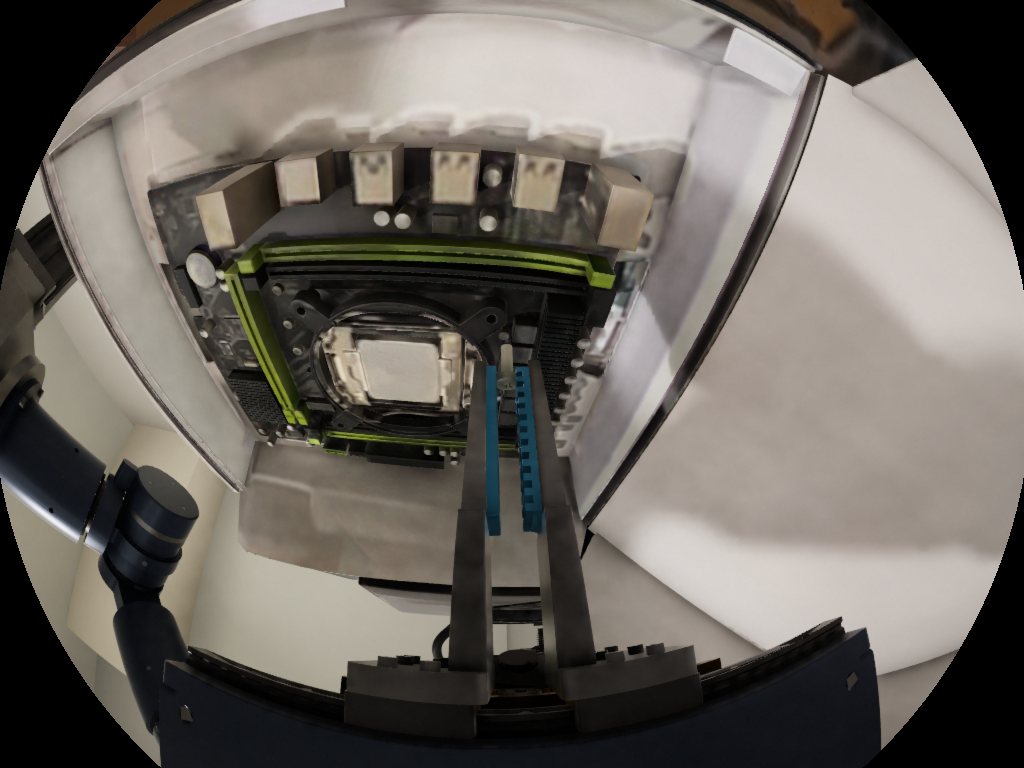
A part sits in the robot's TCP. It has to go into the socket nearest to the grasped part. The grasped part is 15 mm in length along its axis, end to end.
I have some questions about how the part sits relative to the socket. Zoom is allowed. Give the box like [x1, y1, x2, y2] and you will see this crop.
[430, 270, 570, 410]
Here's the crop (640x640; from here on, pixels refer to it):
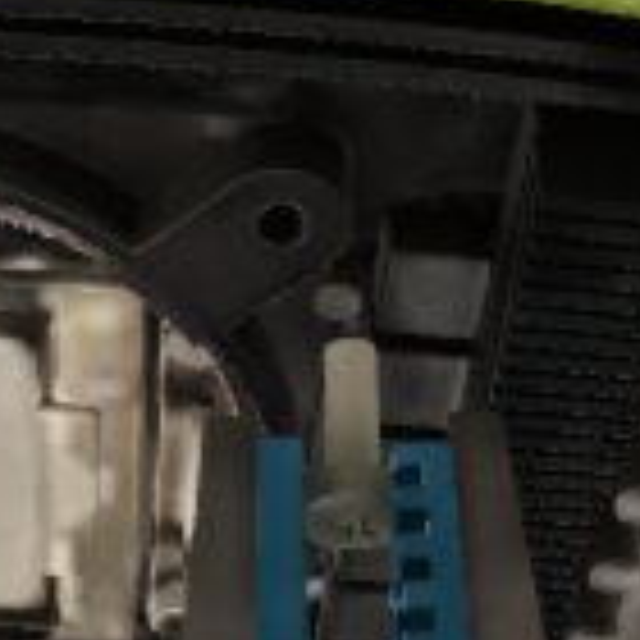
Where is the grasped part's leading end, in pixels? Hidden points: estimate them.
(349, 348)
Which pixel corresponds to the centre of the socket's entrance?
(281, 226)
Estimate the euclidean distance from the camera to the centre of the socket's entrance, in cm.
13.7 cm
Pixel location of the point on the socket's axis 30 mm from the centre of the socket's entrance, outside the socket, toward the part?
(274, 487)
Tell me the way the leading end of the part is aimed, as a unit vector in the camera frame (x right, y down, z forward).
[-0.03, -0.88, 0.47]
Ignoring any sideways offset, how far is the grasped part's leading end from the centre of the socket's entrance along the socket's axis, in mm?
17.8 mm
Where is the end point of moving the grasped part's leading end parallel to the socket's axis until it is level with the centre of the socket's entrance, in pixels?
(347, 205)
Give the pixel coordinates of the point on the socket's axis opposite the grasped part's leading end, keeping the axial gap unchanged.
(277, 370)
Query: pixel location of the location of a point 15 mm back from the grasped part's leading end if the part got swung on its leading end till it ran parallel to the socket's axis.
(352, 495)
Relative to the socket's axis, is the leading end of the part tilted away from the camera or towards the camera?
Towards
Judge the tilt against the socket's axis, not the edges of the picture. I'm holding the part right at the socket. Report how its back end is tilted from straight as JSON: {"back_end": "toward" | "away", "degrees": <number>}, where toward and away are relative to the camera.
{"back_end": "away", "degrees": 14}
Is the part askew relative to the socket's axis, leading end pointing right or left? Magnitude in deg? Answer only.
Left, 1°
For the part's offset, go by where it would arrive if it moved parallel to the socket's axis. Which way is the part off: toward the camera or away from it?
Toward the camera, 2.2 mm.
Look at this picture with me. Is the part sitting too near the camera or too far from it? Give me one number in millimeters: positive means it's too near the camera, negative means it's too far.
+2.2 mm
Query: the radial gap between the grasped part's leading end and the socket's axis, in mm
5.9 mm
